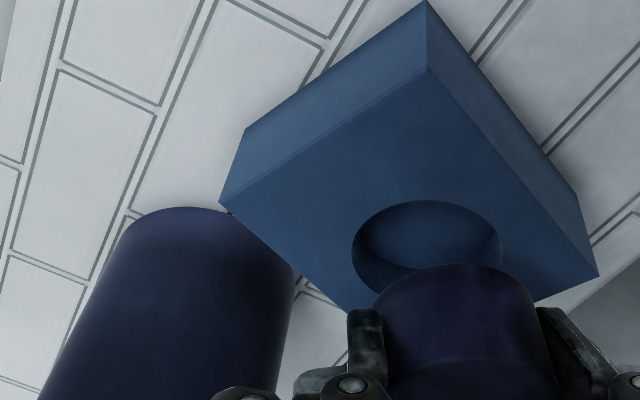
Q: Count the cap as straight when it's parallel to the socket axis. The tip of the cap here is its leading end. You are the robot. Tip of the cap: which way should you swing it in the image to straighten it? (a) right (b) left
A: a
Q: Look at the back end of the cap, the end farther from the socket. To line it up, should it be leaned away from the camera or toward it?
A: Toward it
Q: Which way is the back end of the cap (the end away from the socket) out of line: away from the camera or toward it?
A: Away from the camera
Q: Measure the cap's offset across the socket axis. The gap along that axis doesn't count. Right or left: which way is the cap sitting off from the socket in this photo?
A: right
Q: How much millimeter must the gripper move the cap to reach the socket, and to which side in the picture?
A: 6.0 mm to the left
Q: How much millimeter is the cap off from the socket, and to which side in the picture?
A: 6.0 mm to the right
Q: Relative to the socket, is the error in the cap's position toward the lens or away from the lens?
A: Toward the lens
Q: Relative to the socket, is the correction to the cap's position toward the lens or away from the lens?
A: Away from the lens
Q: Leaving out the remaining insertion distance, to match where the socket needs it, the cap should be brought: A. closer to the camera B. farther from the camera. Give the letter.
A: B
